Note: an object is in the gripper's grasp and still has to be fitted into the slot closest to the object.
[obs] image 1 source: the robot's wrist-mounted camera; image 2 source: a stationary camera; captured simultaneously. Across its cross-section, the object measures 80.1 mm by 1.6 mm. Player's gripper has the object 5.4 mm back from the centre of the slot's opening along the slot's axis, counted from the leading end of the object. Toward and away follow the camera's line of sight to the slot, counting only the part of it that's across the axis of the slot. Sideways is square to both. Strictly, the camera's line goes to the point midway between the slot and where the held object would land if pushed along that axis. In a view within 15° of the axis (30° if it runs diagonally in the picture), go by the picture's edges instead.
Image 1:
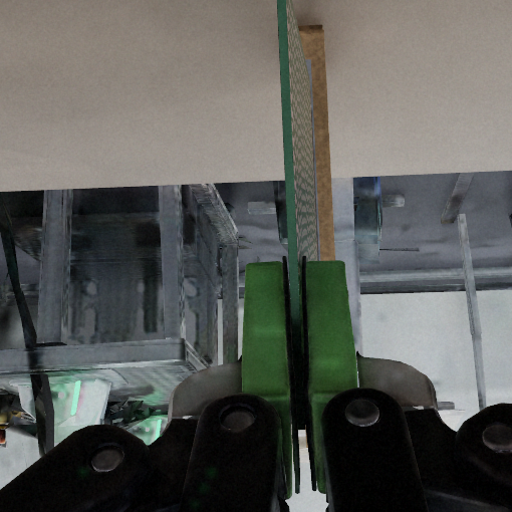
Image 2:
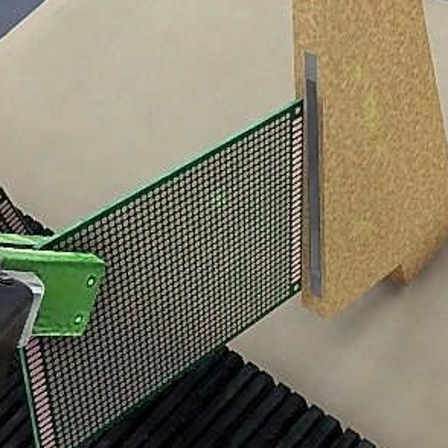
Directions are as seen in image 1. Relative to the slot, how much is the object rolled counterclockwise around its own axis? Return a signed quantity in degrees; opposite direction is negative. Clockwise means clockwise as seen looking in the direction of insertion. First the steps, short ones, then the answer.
Across its leading end, its midline runs from [307, 78] to [318, 332]
Matched to the slot, that would run from [306, 78] to [319, 332]
So it's rolled about 0°
So: 0

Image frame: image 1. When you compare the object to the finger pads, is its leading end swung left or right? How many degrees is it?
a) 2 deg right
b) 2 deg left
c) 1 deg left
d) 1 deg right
a

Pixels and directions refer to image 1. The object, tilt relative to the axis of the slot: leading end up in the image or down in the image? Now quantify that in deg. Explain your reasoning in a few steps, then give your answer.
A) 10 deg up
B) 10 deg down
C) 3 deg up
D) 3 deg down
Leading end at [312, 205]
50 mm back along its center line: [306, 203]
If it were straight, that would be at [310, 194]
The difference has a component of 9.1 px down in the image
At about 3.91 px/mm, that's 9.1 / 3.91 = 2.3 mm
Its back end leans asin(2.3 / 50) = 3° that way, so its leading end points up in the image
So: C

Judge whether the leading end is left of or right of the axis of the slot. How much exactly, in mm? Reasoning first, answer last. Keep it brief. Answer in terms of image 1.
Leading end at [312, 205], slot at [310, 218]
Gap along the axis ≈ 5.4 mm
Pushed straight in, it lands at [313, 206]
Its miss has a component of 2.4 px right
Scale that way ≈ 3.12 px/mm
Offset = 2.4 / 3.12 = 0.8 mm
So: 0.8 mm right

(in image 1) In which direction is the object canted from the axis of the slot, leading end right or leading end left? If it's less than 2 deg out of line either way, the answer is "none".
none

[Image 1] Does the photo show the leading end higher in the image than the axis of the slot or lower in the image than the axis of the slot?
Higher

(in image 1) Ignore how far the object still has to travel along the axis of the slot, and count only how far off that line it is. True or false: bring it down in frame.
True
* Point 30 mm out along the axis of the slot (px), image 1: [308, 214]
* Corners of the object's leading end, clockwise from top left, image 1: [304, 78], [309, 78], [320, 332], [315, 332]
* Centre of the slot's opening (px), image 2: [313, 184]
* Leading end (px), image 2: [301, 198]
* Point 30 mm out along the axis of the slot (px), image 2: [253, 223]
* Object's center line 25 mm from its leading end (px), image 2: [252, 230]
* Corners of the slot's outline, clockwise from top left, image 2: [306, 78], [316, 82], [319, 278], [311, 273]
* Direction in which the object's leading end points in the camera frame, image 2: [0.74, -0.40, 0.55]
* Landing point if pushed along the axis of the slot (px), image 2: [311, 191]

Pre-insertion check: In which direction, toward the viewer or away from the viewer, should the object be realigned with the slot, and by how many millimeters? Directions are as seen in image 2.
Toward the viewer, 3.4 mm

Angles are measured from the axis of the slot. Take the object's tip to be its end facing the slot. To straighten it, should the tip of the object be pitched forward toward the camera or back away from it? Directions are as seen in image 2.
The tip should be pitched forward toward the camera.

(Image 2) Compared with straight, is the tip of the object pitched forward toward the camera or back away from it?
The tip is pitched back away from the camera.
